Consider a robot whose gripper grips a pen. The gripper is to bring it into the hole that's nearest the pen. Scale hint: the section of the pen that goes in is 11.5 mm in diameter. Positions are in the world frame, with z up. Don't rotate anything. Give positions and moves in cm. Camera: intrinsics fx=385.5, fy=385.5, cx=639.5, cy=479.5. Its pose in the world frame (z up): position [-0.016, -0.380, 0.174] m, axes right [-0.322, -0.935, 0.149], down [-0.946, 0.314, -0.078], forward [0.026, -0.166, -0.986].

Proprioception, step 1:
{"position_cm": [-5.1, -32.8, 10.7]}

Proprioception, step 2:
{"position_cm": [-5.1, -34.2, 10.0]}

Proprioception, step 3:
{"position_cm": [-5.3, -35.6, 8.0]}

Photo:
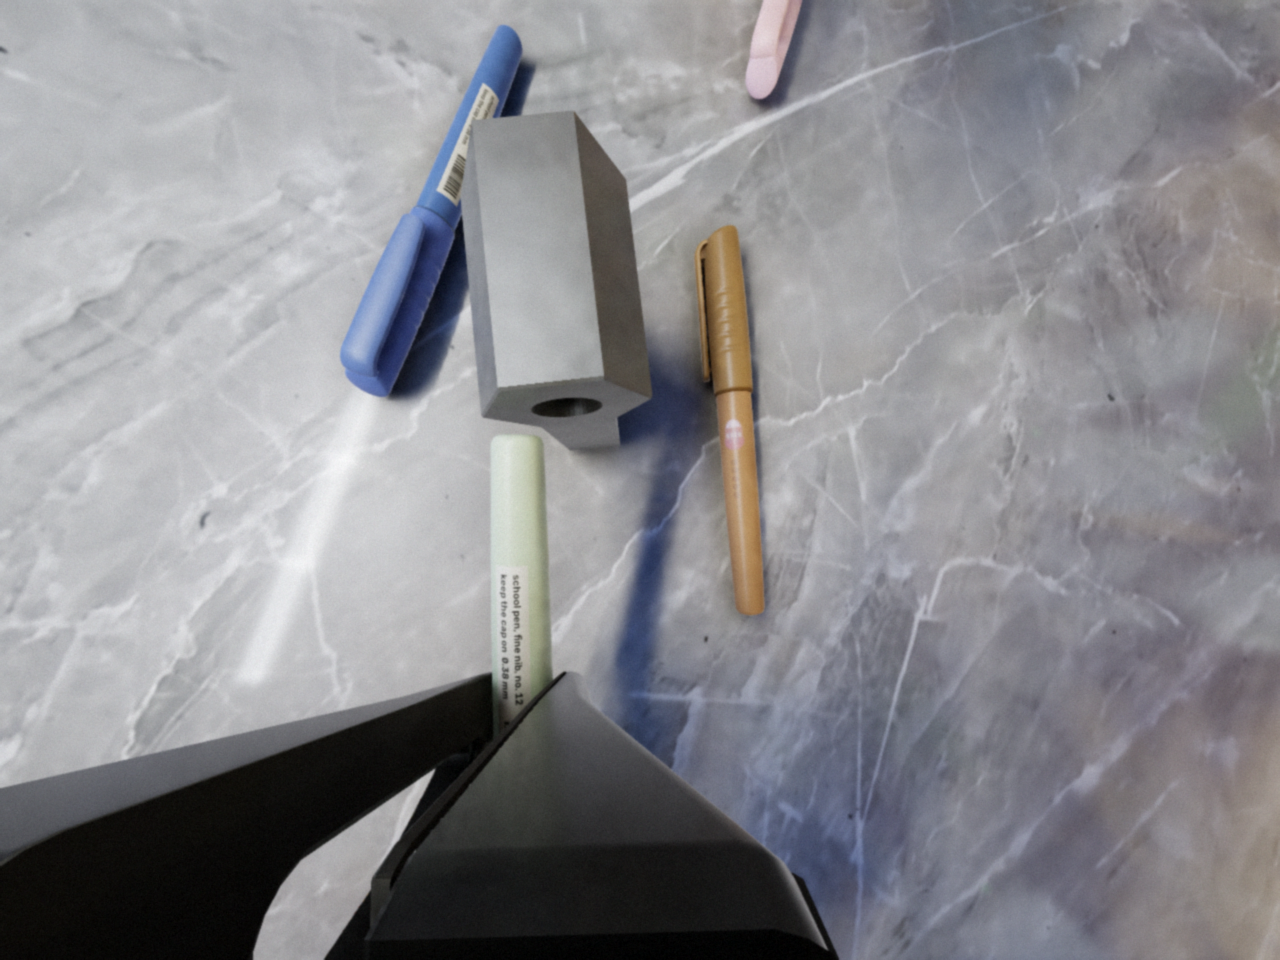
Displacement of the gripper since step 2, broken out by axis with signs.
[-0.2, -1.4, -2.0]
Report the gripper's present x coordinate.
-5.3 cm
